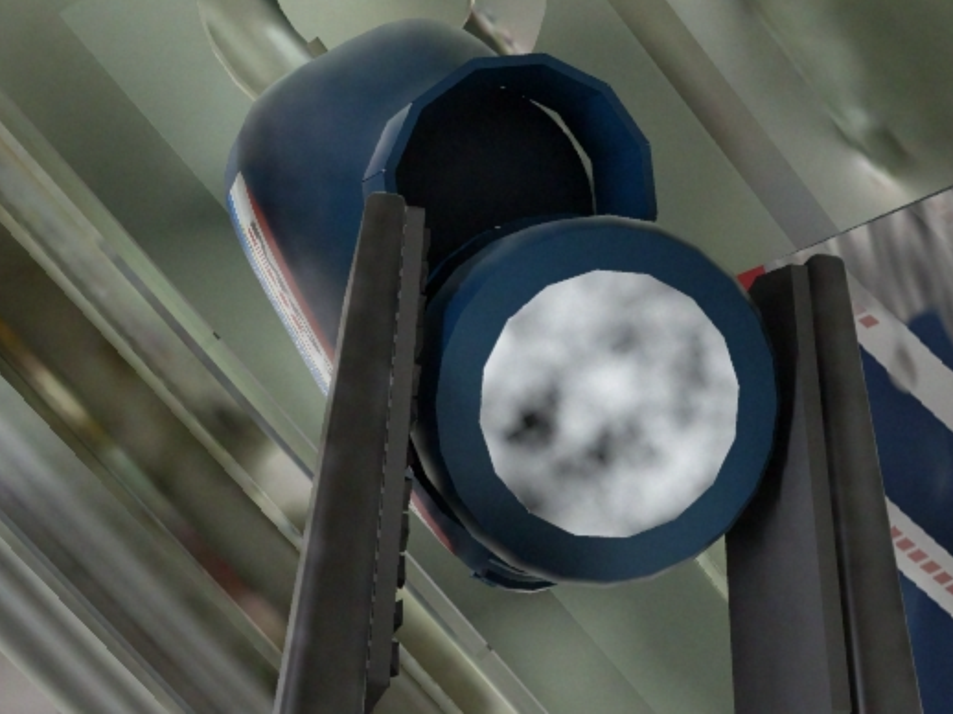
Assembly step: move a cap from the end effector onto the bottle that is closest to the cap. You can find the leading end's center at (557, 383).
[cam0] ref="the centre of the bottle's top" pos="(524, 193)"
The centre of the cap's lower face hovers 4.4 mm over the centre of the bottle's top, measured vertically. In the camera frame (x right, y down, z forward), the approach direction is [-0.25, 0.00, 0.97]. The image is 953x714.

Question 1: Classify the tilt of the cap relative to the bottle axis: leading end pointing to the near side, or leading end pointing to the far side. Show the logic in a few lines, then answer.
Leading end at (557, 383)
20 mm back along its center line: (599, 399)
If it were straight, that would be at (609, 400)
The difference has a component of 10.6 px to the near side
At about 8.78 px/mm, that's 10.6 / 8.78 = 1.2 mm
Its back end leans asin(1.2 / 20) = 3° that way, so its leading end points to the far side
=> Far side
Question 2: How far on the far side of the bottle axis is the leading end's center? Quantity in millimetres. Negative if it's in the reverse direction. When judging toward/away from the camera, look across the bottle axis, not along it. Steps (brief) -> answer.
Leading end at (557, 383), bottle at (524, 193)
Gap along the axis ≈ 4.4 mm
Pushed straight on, it lands at (548, 380)
Its miss has a component of 35.2 px to the far side
Scale that way ≈ 7.58 px/mm
Offset = 35.2 / 7.58 = 4.6 mm
=> +4.6
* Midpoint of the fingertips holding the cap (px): (585, 282)
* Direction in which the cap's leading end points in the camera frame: [-0.19, 0.01, 0.98]
